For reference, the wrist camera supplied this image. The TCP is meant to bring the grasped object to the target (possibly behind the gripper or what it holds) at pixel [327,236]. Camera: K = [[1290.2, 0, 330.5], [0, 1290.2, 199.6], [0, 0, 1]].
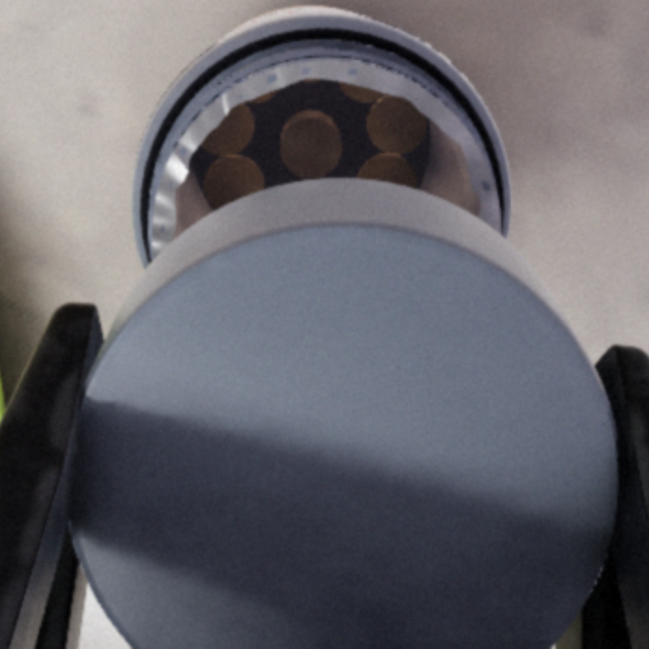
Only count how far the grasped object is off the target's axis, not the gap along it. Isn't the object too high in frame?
No
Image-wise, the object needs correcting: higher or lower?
Higher
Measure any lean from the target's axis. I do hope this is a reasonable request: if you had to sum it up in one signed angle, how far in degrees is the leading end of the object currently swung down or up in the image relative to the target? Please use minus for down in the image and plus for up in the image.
+3°
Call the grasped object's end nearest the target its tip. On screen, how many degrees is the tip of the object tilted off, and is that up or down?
3°, up
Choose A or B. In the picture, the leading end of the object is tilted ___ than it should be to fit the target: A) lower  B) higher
B
